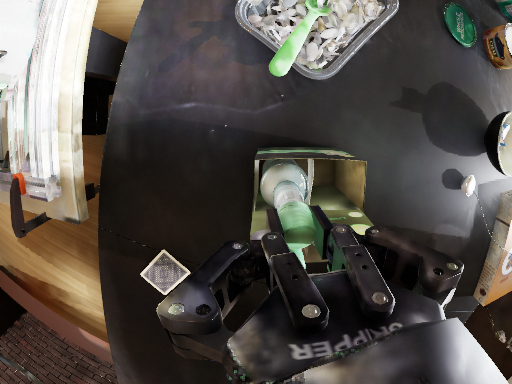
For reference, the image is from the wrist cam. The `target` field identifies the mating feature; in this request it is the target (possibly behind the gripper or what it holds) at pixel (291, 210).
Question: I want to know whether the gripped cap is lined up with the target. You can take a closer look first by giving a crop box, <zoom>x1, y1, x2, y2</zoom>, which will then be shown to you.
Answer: <zoom>240, 170, 340, 270</zoom>
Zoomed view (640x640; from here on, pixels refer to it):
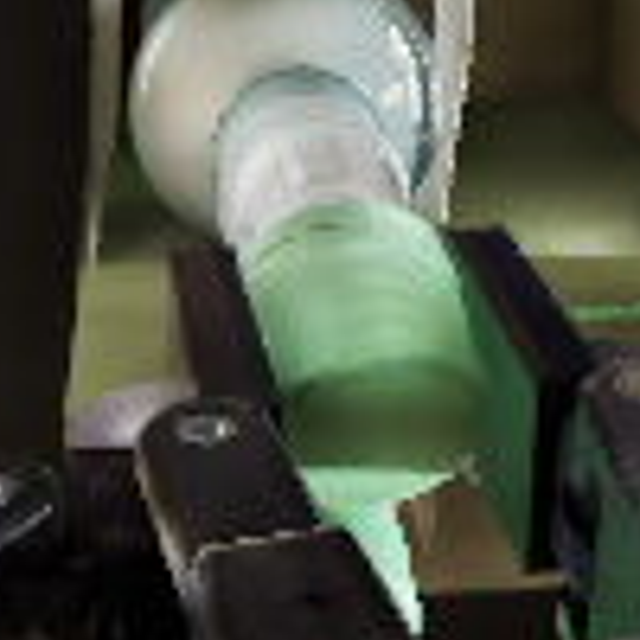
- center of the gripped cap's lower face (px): (336,282)
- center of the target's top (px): (330,261)
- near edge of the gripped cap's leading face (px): (313,204)
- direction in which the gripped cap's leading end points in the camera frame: [-0.07, -0.64, 0.77]
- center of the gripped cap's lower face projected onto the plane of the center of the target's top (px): (326,248)
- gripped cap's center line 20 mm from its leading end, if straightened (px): (356,358)
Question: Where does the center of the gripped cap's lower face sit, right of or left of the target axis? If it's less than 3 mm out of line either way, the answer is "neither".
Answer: neither
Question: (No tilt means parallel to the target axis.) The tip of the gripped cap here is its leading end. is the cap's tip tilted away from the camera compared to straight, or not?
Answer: no
